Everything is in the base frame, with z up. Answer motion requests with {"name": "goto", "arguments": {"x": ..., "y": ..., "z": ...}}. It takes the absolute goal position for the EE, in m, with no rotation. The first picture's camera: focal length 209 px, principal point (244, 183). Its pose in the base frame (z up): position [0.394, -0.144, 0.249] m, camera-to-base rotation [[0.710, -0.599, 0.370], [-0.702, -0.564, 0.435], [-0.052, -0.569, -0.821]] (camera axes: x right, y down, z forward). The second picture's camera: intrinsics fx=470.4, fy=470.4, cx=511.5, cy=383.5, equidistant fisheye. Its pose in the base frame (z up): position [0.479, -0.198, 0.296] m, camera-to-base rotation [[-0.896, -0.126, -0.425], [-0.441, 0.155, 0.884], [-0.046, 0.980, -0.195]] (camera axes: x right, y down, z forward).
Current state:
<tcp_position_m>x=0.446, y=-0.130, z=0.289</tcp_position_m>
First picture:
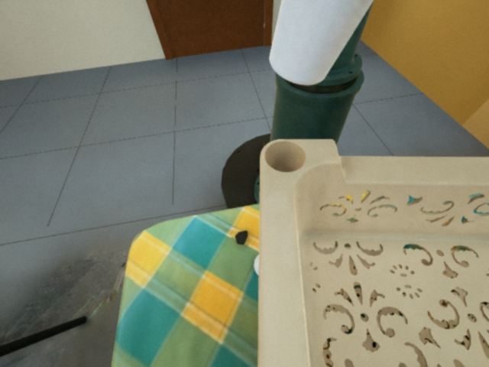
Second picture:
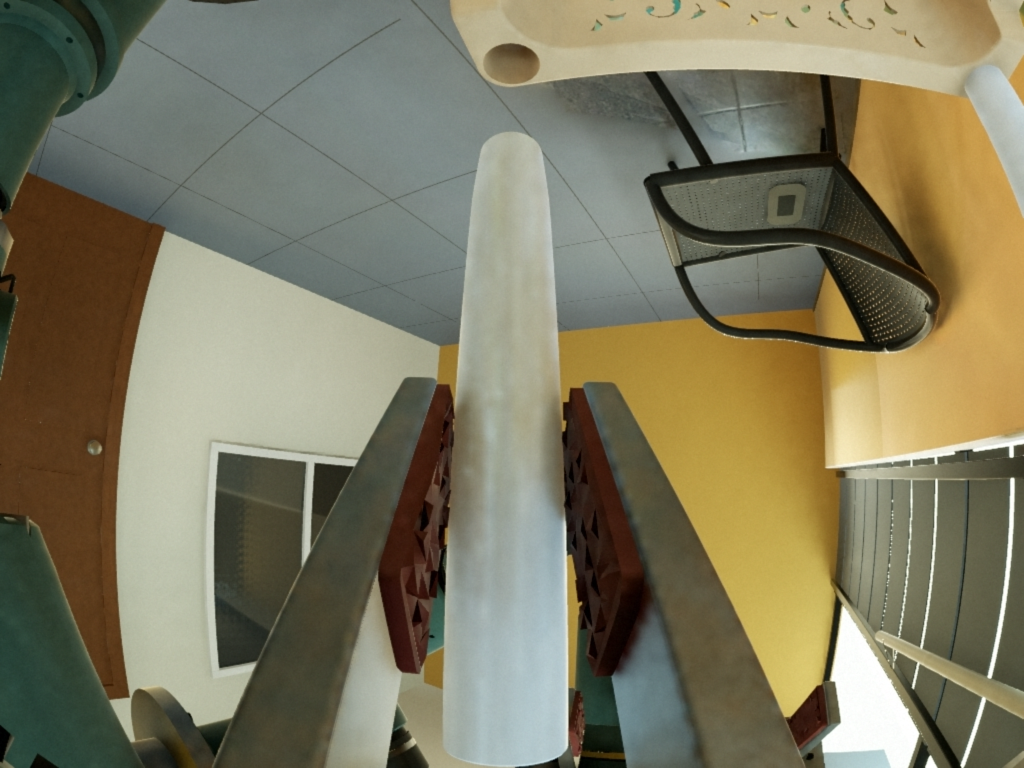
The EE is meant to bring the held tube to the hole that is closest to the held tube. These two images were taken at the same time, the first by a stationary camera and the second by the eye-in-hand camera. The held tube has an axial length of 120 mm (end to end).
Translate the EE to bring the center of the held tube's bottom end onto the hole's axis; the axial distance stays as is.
{"name": "goto", "arguments": {"x": 0.448, "y": -0.130, "z": 0.289}}
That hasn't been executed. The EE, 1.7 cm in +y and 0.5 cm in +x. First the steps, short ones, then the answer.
Now at x=0.446, y=-0.130, z=0.289
Move by x=0.005, y=0.017, z=0.000
x: 0.446 + 0.005 = 0.451
y: -0.130 + 0.017 = -0.113
z: 0.289 + 0.000 = 0.289
=> {"name": "goto", "arguments": {"x": 0.451, "y": -0.113, "z": 0.289}}
